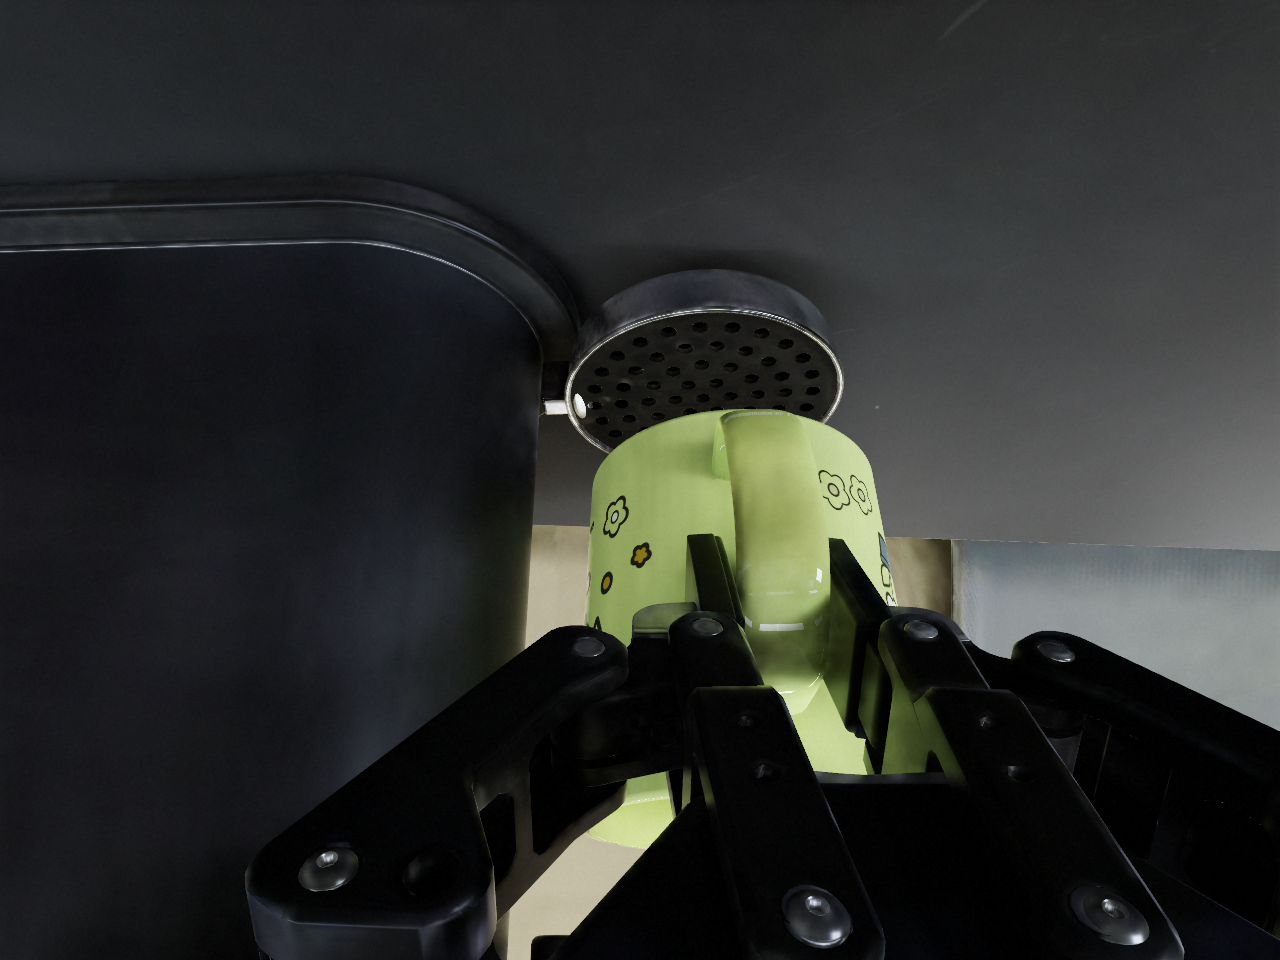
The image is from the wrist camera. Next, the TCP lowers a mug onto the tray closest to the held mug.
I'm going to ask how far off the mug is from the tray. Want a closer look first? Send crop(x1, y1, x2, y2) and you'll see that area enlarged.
crop(470, 210, 1050, 790)
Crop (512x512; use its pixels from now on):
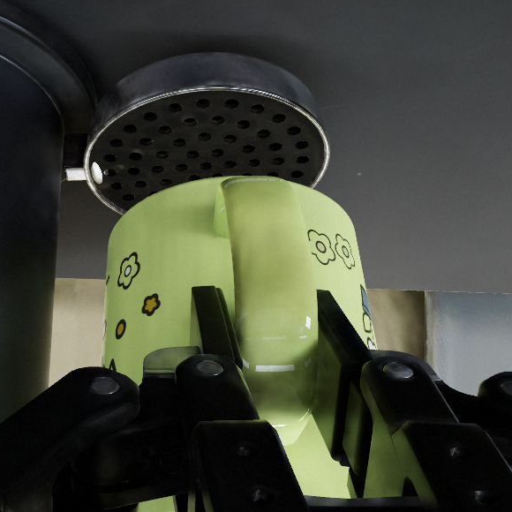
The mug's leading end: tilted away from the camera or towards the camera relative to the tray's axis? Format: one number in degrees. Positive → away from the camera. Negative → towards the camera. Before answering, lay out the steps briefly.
If it were straight, the mug would be seen about 63° from end-on
It's seen about 58° from end-on
Its back end leans 63 - 58 = 5° towards the camera, so its leading end points away from the camera
So: +5
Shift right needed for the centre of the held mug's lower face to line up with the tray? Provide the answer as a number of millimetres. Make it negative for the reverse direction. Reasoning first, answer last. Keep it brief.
Leading end at (229, 247), tray at (195, 169)
Gap along the axis ≈ 33.3 mm
Pushed straight on, it lands at (224, 167)
Its miss has a component of 28.6 px right
Scale that way ≈ 2.74 px/mm
Offset = 28.6 / 2.74 = 10.4 mm
So: -10.4
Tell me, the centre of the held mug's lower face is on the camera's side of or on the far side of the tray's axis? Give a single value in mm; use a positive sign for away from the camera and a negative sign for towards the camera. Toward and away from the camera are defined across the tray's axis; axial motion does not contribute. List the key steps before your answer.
Leading end at (229, 247), tray at (195, 169)
Gap along the axis ≈ 33.3 mm
Pushed straight on, it lands at (224, 167)
Its miss has a component of 0.9 px towards the camera
Scale that way ≈ 1.52 px/mm
Offset = 0.9 / 1.52 = 0.6 mm
So: -0.6
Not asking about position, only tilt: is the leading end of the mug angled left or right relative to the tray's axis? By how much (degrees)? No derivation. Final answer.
1° right
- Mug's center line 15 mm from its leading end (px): (231, 286)
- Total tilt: 4°
